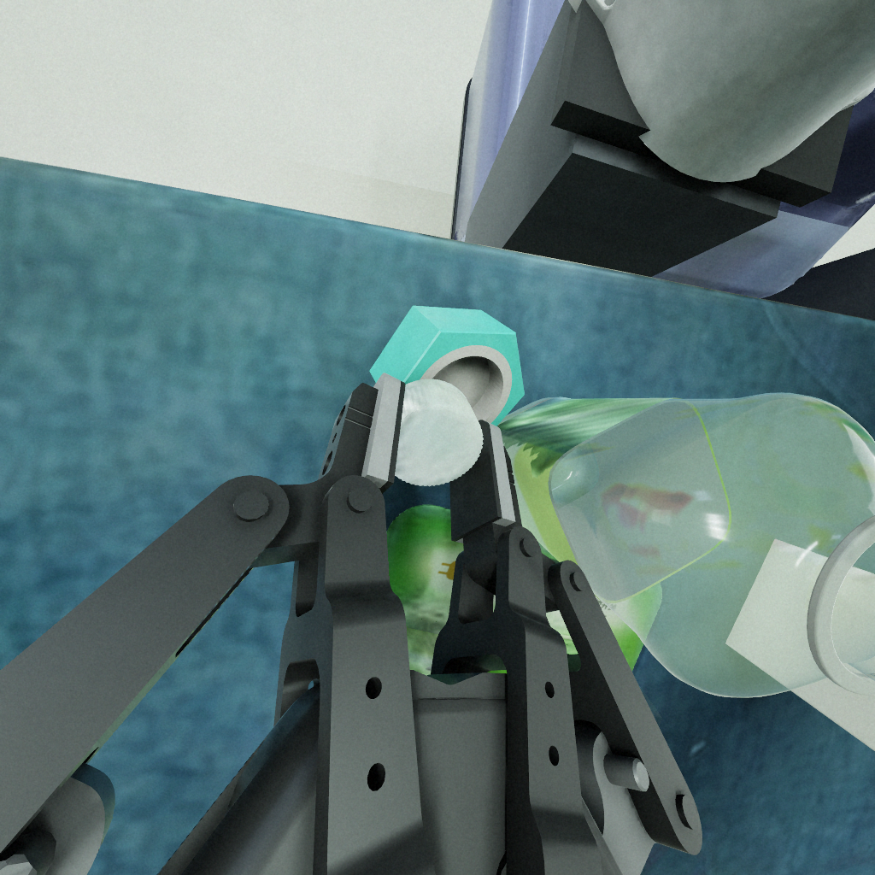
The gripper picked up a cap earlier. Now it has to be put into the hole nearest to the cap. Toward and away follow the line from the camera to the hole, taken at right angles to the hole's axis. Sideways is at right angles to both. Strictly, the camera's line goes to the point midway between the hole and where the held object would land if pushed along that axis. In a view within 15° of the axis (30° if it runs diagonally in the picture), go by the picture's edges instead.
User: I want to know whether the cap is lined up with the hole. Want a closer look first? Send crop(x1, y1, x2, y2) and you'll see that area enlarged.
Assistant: crop(300, 260, 570, 530)
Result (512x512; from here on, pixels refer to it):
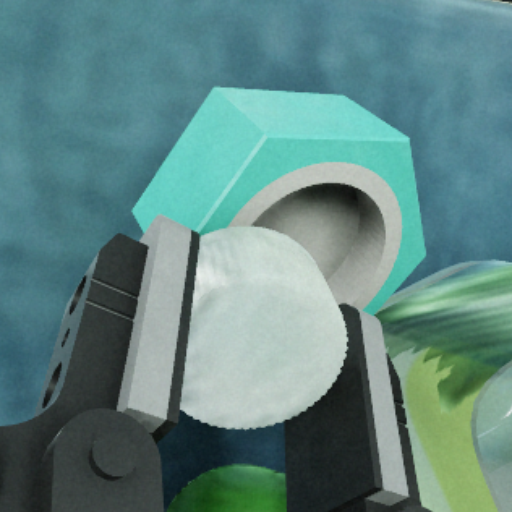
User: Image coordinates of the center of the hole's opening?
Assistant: [310, 264]
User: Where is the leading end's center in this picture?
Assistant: [239, 304]
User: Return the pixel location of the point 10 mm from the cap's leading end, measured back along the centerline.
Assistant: [247, 335]
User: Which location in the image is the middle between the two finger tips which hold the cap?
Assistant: [246, 323]
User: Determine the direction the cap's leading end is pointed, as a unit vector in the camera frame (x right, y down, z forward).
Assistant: [-0.17, -0.58, 0.80]
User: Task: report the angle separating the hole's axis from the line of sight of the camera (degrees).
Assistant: 43
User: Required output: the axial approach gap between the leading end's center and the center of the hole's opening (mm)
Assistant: 5
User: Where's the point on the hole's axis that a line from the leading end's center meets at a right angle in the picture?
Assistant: [322, 277]
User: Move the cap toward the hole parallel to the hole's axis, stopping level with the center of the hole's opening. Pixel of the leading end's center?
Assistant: [229, 289]
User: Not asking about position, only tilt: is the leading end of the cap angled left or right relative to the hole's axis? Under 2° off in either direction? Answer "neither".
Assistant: right
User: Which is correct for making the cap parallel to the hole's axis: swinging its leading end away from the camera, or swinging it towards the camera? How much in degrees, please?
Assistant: 11° towards
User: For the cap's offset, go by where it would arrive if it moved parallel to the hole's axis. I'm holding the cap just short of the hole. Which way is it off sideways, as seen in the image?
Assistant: Left.
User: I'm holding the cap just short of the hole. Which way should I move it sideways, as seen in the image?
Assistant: Right.
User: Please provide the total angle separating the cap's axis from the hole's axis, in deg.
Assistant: 14
